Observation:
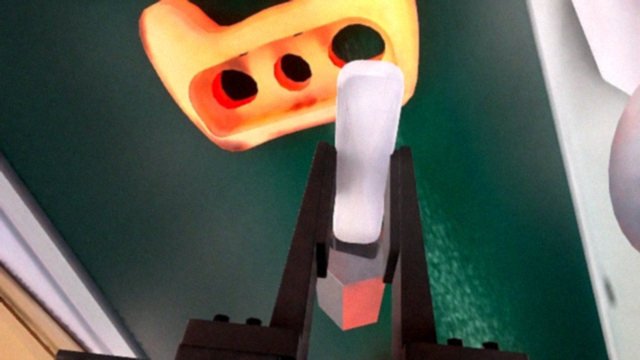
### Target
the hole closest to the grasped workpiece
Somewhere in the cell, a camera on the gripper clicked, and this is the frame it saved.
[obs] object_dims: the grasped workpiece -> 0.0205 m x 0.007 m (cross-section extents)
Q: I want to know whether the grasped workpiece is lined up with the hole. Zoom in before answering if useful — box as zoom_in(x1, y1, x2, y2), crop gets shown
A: zoom_in(300, 120, 470, 290)
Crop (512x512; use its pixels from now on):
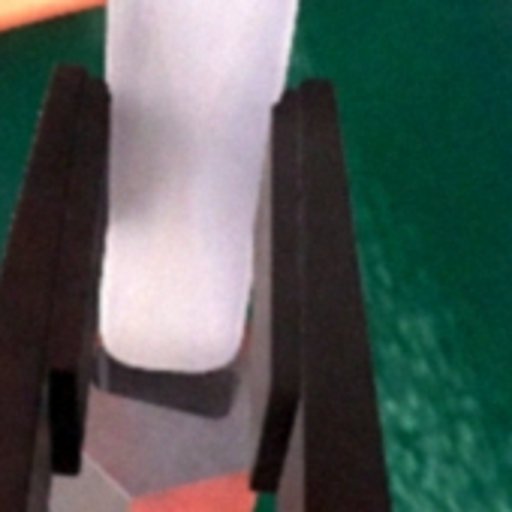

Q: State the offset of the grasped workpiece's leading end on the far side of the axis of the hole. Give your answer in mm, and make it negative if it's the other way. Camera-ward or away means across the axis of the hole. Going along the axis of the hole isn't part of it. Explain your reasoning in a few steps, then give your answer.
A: Leading end at (168, 357), hole at (163, 380)
Gap along the axis ≈ 2.4 mm
Pushed straight in, it lands at (167, 365)
Its miss has a component of 15.6 px away from the camera
Scale that way ≈ 6.01 px/mm
Offset = 15.6 / 6.01 = 2.6 mm
Final answer: 2.6

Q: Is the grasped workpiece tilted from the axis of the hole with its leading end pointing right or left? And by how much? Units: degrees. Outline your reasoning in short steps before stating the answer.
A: Leading end at (168, 357)
50 mm back along its center line: (190, 113)
If it were straight, that would be at (180, 153)
The difference has a component of 8.1 px right
At about 8.54 px/mm, that's 8.1 / 8.54 = 0.9 mm
Its tail end leans asin(0.9 / 50) = 1° that way, so its leading end points left
Final answer: 1° left

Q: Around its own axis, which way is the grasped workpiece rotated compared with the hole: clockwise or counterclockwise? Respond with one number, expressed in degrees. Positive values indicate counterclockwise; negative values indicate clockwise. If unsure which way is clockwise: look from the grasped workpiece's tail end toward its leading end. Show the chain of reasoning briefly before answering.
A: Across its leading end, its midline runs from (118, 353) to (218, 361)
Matched to the hole, that would run from (120, 346) to (216, 369)
So it's rolled about 11° counterclockwise
Final answer: 11

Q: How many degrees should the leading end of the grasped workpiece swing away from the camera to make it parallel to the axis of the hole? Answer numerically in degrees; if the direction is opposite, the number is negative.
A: 7

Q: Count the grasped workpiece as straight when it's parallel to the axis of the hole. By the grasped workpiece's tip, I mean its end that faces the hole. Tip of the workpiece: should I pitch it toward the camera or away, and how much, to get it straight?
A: Away, 7°

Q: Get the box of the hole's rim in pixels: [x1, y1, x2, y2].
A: [91, 342, 238, 419]

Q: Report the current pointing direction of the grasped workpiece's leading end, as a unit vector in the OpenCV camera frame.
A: [0.01, 0.69, 0.73]

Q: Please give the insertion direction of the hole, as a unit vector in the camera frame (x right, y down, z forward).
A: [0.04, 0.59, 0.81]
